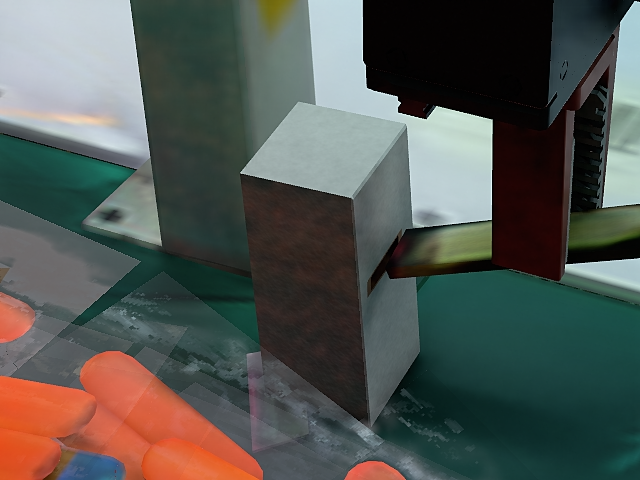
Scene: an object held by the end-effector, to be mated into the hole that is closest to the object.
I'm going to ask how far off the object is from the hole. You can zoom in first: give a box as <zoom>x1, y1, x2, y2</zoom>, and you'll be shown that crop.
<zoom>350, 190, 560, 400</zoom>
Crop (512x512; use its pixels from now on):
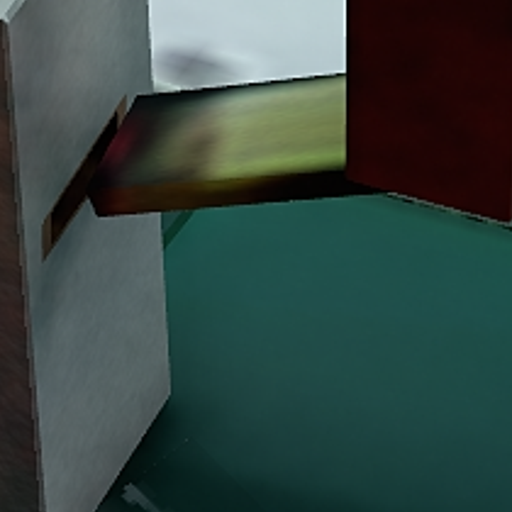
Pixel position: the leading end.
[113, 156]
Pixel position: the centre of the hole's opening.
[84, 177]
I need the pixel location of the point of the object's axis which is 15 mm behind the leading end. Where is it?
[223, 144]
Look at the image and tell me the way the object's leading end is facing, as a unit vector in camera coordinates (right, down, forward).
[-0.82, 0.09, 0.57]
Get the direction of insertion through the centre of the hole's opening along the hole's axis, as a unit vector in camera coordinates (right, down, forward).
[-0.90, -0.21, 0.38]
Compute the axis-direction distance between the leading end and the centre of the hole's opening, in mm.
3.7
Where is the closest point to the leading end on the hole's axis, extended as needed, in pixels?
[113, 183]
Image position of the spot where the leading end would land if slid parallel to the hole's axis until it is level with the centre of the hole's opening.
[83, 149]
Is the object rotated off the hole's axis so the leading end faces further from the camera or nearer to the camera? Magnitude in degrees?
14° further
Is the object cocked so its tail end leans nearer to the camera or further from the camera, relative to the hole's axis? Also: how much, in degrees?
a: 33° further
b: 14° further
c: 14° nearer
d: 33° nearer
c
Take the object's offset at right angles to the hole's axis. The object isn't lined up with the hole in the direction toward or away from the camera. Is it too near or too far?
Too near
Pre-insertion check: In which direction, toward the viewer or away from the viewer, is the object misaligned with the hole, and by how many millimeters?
Toward the viewer, 2.3 mm
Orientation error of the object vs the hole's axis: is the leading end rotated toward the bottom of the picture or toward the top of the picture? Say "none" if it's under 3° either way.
down
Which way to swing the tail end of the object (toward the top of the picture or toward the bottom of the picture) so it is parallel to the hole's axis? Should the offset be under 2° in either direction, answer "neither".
down
